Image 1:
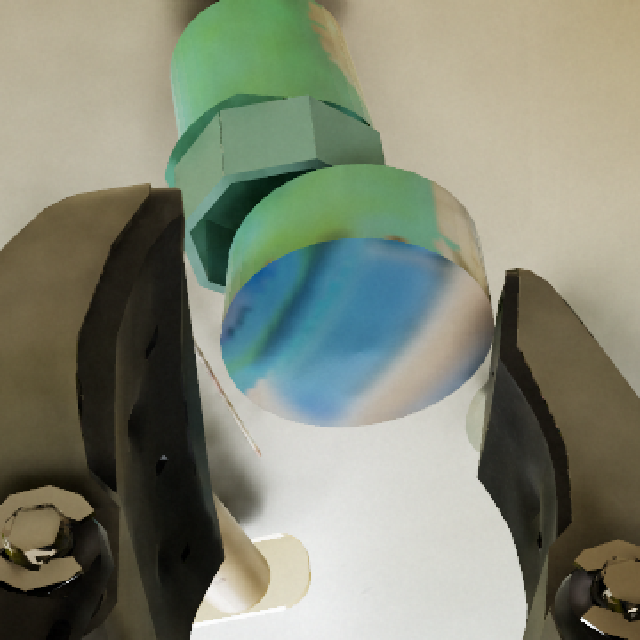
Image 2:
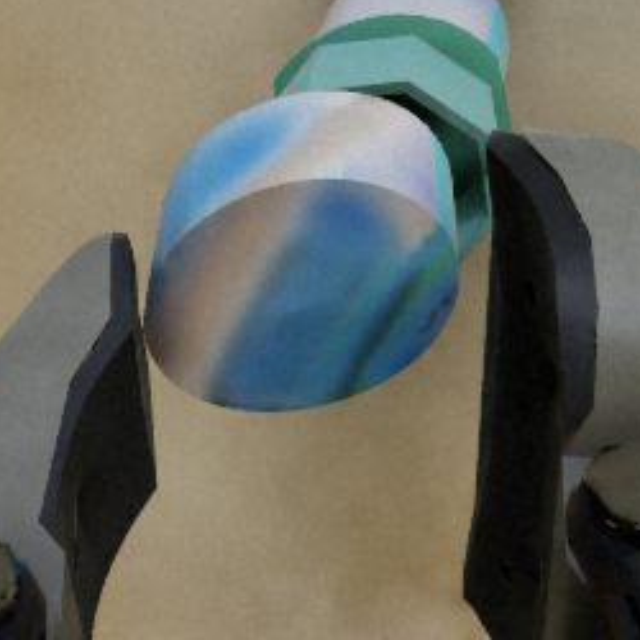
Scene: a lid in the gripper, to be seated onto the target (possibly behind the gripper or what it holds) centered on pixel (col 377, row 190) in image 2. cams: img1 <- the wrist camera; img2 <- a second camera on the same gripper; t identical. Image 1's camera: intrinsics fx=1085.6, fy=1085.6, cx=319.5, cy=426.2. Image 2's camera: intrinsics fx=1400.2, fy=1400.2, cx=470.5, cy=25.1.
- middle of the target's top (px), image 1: (290, 242)
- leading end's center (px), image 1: (352, 269)
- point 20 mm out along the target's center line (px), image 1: (305, 376)
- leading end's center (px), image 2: (306, 208)
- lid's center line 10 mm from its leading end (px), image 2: (307, 276)
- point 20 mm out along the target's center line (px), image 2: (360, 302)
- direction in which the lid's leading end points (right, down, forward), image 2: [-0.11, -0.58, 0.81]
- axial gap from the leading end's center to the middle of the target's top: 4.6 mm
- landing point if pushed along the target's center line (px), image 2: (311, 185)
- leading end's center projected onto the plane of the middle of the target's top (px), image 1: (348, 240)

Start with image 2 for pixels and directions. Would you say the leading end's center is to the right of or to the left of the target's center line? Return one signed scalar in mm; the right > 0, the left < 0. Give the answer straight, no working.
-7.2

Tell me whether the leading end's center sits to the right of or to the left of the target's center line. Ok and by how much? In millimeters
left, 7.2 mm

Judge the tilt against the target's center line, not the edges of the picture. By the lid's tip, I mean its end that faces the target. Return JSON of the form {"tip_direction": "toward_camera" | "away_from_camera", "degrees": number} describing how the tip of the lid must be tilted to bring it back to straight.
{"tip_direction": "away_from_camera", "degrees": 8}

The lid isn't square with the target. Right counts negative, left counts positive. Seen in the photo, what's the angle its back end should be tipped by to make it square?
10°

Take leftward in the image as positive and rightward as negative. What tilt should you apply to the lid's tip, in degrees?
-10°
